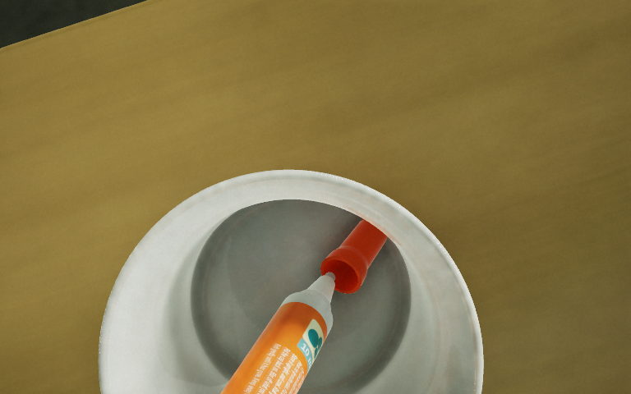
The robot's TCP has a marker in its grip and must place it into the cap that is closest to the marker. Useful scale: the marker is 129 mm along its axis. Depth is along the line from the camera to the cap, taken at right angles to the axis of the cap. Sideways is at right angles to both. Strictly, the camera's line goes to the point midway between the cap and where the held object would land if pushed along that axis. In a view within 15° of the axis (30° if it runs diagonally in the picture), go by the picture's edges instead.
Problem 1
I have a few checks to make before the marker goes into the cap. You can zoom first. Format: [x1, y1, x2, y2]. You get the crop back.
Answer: [270, 230, 370, 330]
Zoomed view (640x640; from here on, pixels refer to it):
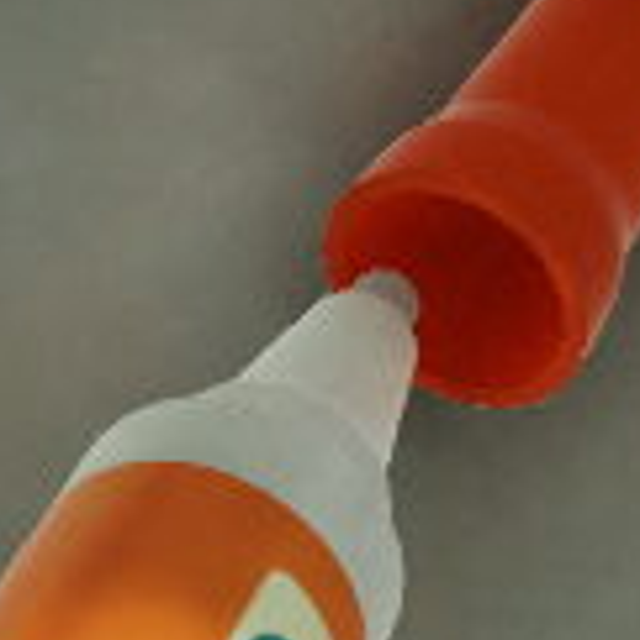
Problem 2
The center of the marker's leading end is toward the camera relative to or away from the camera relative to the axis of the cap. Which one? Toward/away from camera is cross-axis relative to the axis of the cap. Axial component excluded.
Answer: away
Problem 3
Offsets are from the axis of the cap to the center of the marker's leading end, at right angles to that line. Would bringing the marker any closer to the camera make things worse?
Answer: No
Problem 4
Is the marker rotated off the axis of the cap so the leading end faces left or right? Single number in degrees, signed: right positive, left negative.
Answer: -3
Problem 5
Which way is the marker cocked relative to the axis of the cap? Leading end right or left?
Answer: left
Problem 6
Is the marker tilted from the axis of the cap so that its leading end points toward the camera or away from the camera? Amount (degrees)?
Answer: 12 deg away
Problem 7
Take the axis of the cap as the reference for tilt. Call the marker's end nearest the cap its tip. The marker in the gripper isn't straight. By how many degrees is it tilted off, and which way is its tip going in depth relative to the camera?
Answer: 12°, tip away from the camera
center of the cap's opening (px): (452,291)
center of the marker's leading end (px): (390,293)
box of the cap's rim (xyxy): [344, 190, 563, 389]
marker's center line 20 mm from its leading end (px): (268,495)
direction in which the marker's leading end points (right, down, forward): [0.32, -0.38, 0.87]
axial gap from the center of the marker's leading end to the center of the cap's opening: 1.3 mm
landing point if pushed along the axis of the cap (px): (400,279)
